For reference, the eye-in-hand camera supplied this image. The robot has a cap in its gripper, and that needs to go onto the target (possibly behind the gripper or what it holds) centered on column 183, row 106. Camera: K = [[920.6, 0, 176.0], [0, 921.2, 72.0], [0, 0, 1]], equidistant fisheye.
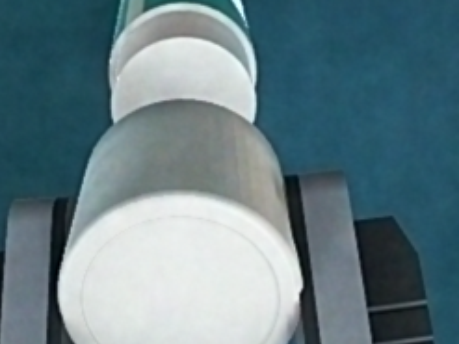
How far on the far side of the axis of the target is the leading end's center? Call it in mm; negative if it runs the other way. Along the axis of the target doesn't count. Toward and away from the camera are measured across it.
1.5
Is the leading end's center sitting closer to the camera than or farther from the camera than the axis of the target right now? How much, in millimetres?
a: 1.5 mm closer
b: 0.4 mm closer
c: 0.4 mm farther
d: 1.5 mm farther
d
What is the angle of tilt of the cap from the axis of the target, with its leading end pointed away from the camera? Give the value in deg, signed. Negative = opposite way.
1
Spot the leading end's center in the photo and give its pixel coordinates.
[183, 191]
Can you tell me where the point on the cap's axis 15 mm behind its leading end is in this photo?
[181, 250]
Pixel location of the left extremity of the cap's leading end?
[84, 191]
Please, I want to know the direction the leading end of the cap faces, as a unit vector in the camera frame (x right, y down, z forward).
[0.02, -0.32, 0.95]
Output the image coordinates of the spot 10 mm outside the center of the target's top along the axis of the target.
[184, 133]
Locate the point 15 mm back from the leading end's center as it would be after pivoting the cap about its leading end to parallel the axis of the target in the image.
[184, 252]
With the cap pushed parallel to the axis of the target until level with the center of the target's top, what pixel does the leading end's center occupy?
[182, 116]
